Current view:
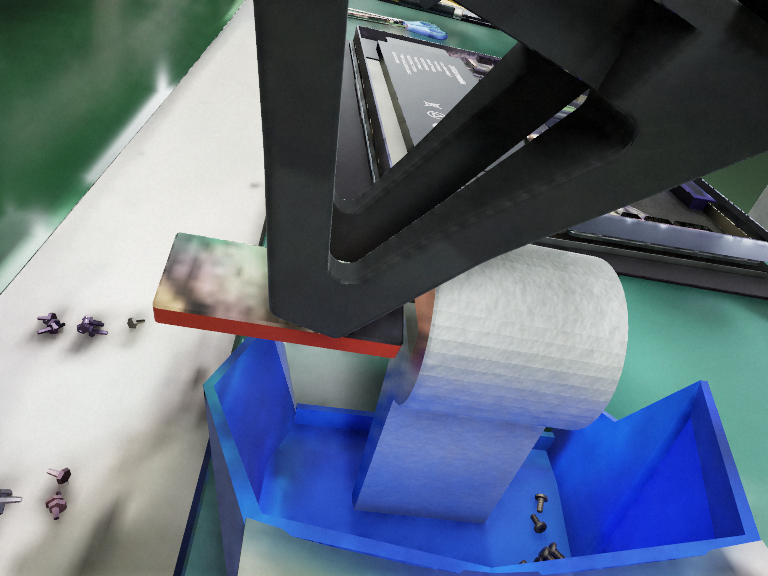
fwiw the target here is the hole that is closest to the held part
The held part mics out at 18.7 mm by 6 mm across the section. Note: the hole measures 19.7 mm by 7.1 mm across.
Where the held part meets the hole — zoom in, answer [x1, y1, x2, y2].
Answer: [130, 120, 570, 560]
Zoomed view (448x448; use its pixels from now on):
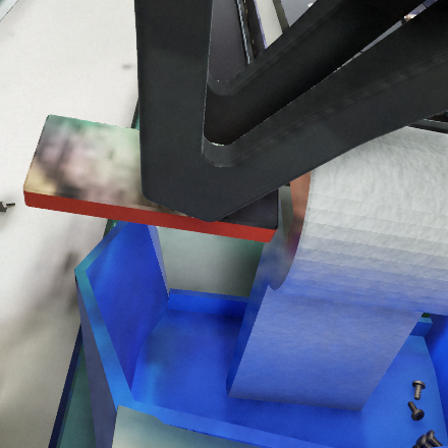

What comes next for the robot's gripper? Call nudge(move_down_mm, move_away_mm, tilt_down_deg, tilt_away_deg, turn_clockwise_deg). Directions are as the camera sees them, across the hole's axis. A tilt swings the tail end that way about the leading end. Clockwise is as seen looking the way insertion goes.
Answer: nudge(-0.2, -0.1, 0, 2, -18)

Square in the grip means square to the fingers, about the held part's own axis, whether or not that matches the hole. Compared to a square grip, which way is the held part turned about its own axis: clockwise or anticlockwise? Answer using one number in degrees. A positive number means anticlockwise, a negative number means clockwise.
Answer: -15.8

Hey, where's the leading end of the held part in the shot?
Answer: (275, 197)

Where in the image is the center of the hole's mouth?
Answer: (285, 198)

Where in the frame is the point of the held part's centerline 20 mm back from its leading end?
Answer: (178, 181)

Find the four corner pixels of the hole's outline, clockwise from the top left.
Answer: (286, 157), (294, 215), (284, 243), (278, 183)

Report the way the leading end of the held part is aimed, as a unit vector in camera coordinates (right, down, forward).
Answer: [0.97, 0.17, 0.18]

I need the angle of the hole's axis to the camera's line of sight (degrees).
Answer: 78.1

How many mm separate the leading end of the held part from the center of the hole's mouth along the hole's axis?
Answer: 2.2 mm

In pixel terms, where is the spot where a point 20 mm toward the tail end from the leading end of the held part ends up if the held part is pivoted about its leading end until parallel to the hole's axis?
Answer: (177, 181)

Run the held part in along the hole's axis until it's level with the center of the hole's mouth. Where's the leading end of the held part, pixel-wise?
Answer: (285, 199)

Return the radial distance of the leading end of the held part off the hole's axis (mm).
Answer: 0.3

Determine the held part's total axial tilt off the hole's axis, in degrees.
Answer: 1.6
